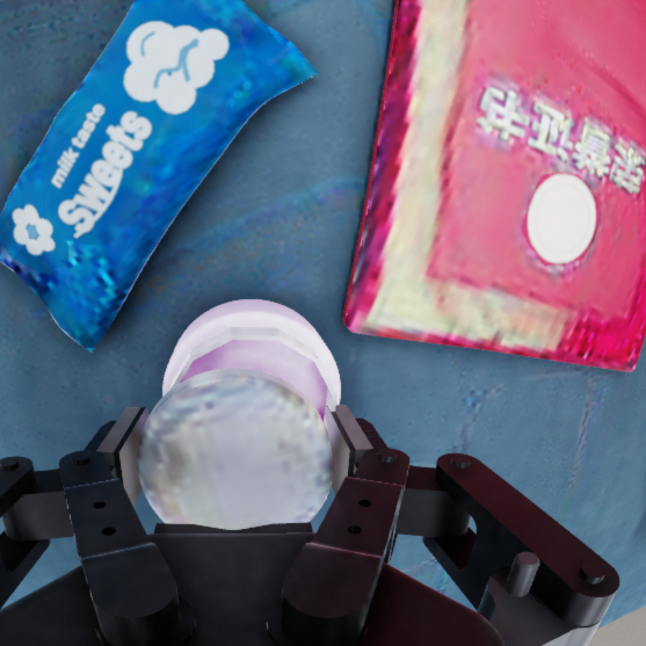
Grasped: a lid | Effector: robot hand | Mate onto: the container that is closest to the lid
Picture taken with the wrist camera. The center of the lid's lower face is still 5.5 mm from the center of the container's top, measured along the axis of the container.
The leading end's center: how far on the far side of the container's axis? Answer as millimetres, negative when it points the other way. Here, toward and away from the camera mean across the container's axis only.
12.6

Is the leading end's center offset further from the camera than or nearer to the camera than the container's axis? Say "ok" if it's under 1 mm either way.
further

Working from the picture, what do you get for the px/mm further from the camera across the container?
2.8

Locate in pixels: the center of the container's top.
(252, 414)

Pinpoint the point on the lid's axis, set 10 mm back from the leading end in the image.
(235, 474)

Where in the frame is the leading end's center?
(235, 458)

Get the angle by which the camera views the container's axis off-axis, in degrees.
29

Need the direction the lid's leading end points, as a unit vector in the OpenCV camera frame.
[-0.03, -0.22, 0.97]

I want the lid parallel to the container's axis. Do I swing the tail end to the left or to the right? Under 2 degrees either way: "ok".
ok

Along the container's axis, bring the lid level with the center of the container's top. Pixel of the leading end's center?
(235, 449)

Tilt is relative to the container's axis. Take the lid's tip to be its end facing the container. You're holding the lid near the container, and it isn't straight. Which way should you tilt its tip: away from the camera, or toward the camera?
toward
